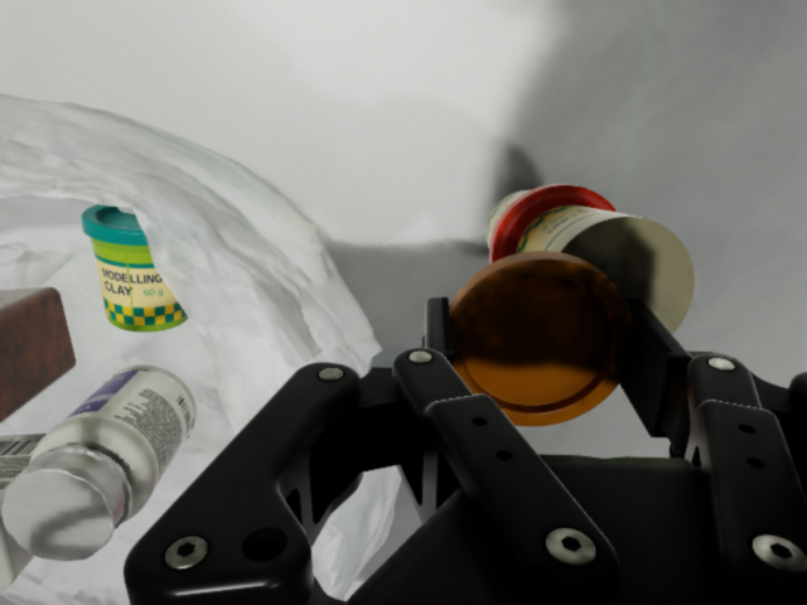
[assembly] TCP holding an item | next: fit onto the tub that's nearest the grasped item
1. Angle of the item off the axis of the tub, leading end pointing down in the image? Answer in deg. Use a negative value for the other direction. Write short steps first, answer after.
Leading end at (533, 337)
10 mm back along its center line: (540, 355)
If it were straight, that would be at (543, 350)
The difference has a component of 4.8 px down in the image
At about 3.58 px/mm, that's 4.8 / 3.58 = 1.3 mm
Its tail end leans asin(1.3 / 10) = 7° that way, so its leading end points up in the image
So: -7
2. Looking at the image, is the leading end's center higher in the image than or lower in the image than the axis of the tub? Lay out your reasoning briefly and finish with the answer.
Leading end at (533, 337), tub at (619, 292)
Gap along the axis ≈ 6.5 mm
Pushed straight on, it lands at (528, 329)
Its miss has a component of 37.0 px down in the image
Scale that way ≈ 3.35 px/mm
Offset = 37.0 / 3.35 = 11.0 mm
So: lower
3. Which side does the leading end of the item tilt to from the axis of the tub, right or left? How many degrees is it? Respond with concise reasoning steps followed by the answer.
Leading end at (533, 337)
10 mm back along its center line: (540, 355)
If it were straight, that would be at (543, 350)
The difference has a component of 2.6 px left
At about 3.8 px/mm, that's 2.6 / 3.8 = 0.7 mm
Its tail end leans asin(0.7 / 10) = 4° that way, so its leading end points right
So: right, 4°
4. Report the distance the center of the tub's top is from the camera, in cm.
17.5 cm
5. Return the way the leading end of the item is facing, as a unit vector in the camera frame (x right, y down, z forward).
[0.04, -0.41, 0.91]
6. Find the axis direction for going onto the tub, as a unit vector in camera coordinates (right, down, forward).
[-0.03, -0.28, 0.96]
